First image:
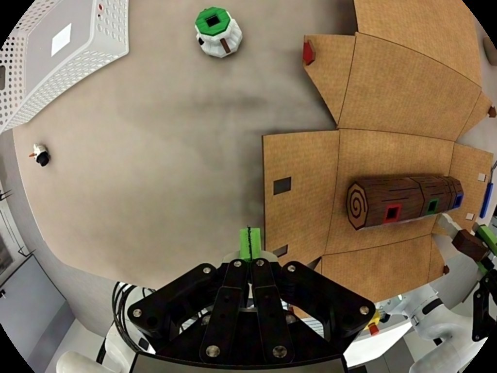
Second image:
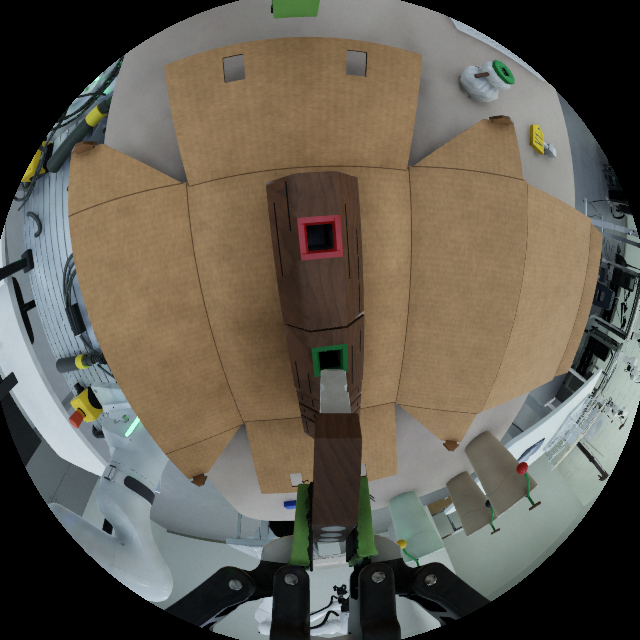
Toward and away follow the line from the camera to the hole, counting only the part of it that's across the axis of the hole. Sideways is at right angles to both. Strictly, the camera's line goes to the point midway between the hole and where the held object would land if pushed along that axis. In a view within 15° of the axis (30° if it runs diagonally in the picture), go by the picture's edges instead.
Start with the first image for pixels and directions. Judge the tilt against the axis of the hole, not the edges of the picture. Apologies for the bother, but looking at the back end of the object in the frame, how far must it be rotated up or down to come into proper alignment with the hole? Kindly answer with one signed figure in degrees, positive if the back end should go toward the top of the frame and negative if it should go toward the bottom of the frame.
+7°
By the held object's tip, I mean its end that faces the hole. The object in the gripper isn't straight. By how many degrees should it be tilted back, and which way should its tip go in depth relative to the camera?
3°, tip away from the camera
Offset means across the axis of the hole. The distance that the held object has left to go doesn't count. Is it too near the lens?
Yes
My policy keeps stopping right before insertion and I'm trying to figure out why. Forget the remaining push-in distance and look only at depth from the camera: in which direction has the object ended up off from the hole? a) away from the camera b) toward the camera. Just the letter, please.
b
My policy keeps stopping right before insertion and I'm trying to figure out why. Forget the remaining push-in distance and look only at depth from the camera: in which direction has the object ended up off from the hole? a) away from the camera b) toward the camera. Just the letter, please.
b
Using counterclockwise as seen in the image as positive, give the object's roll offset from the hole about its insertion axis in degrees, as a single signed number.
-6
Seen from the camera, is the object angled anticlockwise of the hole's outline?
No
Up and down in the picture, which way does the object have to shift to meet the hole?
Up
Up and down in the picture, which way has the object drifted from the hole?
Down
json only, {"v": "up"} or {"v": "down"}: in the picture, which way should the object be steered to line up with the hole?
{"v": "up"}
